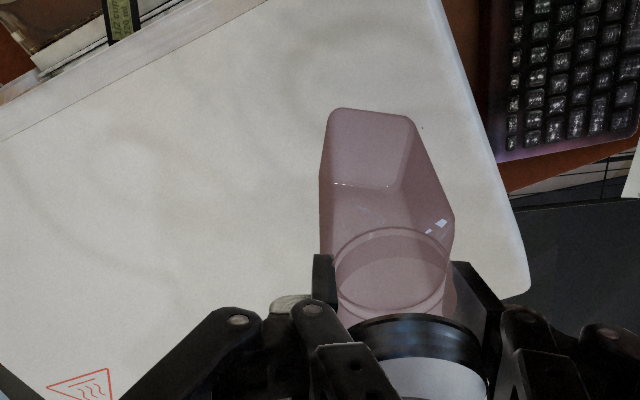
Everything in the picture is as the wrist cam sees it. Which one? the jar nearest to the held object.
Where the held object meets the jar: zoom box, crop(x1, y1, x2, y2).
crop(280, 130, 550, 400)
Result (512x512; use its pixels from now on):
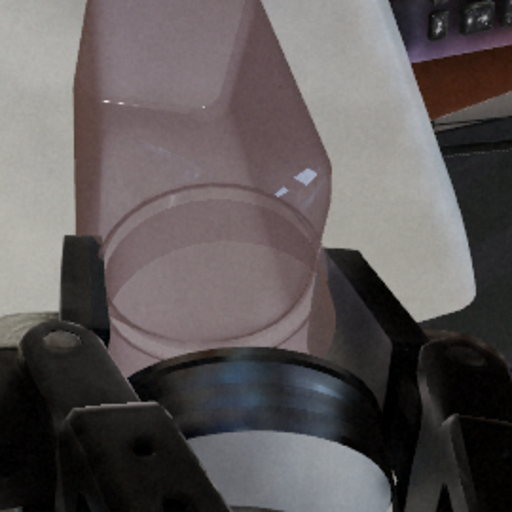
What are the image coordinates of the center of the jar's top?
[220, 331]
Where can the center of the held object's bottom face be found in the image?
[233, 430]
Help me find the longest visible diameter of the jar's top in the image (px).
231
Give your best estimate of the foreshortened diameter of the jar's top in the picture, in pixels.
168
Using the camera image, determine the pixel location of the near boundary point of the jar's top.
[207, 242]
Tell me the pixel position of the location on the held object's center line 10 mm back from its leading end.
[240, 492]
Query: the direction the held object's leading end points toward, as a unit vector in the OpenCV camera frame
[0.03, -0.67, 0.74]
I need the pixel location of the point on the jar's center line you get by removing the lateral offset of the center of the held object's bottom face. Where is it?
[229, 395]
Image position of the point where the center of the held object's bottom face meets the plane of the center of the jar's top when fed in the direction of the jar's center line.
[224, 365]
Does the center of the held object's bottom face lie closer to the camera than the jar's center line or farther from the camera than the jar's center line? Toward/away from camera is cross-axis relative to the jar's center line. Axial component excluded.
farther
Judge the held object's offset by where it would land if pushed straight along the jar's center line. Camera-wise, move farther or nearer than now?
Nearer
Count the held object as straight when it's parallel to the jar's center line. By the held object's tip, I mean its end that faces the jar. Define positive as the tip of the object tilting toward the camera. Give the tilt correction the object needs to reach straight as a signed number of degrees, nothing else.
-10
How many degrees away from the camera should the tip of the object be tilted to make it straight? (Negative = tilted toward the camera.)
10°
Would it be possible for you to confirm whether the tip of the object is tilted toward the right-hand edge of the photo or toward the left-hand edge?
It is tilted toward the right-hand edge.
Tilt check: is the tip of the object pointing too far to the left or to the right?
right
